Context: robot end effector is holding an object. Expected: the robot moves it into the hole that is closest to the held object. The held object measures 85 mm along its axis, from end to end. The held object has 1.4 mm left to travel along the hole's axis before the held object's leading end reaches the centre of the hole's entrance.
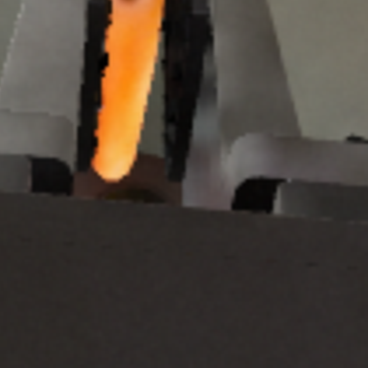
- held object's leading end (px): (111, 168)
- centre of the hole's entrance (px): (133, 215)
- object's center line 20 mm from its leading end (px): (122, 82)
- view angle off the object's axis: 42.2°
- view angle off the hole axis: 39.2°
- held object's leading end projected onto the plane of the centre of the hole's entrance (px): (111, 174)
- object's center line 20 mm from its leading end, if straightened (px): (112, 83)
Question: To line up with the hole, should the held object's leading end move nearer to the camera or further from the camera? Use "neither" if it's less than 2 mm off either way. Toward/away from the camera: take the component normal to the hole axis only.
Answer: nearer
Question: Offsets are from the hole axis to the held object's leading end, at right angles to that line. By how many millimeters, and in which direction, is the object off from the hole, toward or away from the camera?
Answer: 8.6 mm away from the camera
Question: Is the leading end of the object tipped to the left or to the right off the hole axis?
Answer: left
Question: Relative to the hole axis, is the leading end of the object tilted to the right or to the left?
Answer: left
